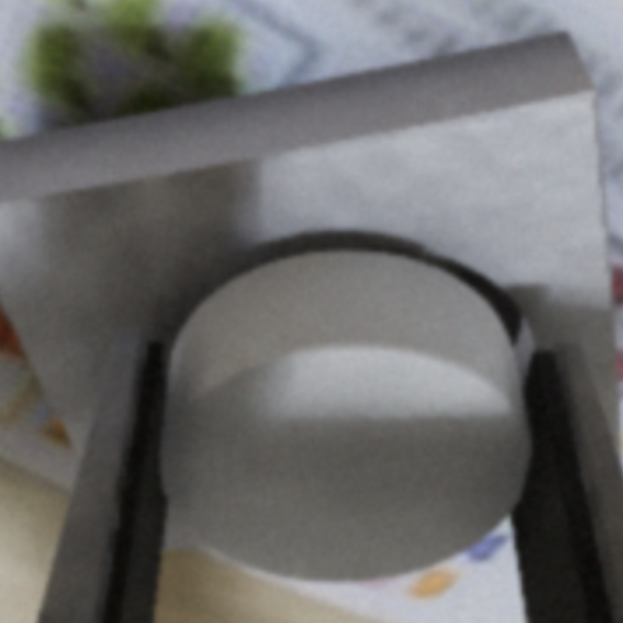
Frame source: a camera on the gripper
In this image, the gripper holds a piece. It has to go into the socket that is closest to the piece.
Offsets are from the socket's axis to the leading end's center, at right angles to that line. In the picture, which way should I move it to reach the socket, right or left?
right

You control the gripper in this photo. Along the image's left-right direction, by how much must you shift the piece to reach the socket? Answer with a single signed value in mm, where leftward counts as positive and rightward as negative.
-3.5 mm

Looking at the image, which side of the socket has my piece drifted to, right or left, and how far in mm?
Left, 3.5 mm

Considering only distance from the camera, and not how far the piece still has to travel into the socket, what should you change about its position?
Move it farther from the camera

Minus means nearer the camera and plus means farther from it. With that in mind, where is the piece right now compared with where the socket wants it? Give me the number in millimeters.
-5.1 mm
